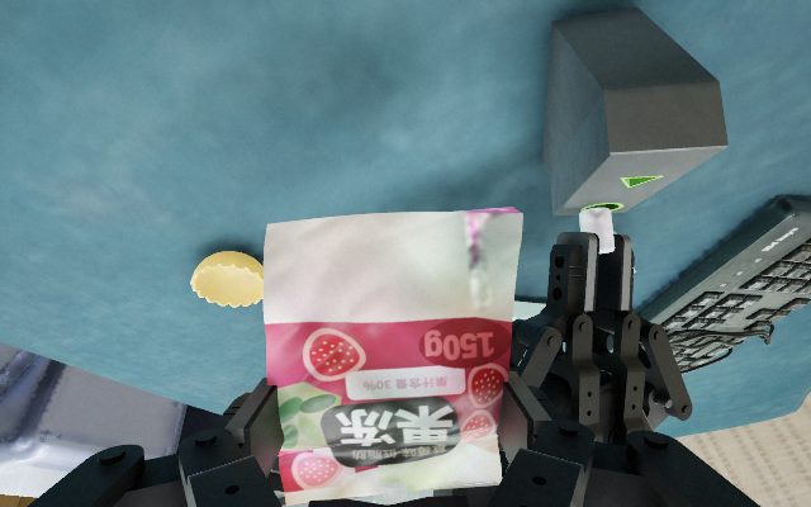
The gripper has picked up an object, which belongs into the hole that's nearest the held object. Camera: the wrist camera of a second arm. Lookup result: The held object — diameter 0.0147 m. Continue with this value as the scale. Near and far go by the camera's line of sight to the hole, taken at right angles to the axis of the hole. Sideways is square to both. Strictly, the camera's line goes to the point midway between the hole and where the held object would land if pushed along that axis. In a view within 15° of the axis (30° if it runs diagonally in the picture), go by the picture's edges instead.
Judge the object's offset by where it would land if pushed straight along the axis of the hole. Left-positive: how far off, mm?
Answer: 3.5 mm

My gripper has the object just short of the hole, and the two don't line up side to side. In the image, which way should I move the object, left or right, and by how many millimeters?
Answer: Right, 3.5 mm

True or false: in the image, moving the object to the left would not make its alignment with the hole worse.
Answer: False
